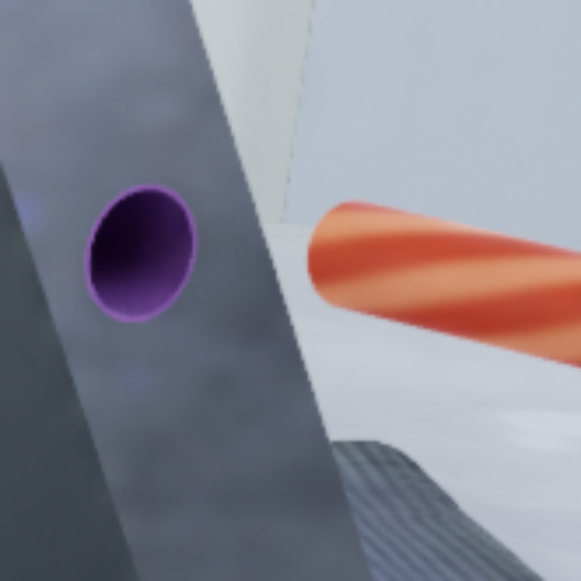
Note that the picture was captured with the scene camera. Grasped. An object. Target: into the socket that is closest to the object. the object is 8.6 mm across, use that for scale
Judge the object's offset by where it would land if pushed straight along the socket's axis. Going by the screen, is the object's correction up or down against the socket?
The correction is down on the screen.
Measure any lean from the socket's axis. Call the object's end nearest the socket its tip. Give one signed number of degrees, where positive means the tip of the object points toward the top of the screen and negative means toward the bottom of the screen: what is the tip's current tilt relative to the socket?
-3
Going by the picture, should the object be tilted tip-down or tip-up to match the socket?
tip-up
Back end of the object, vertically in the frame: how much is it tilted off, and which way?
3°, up
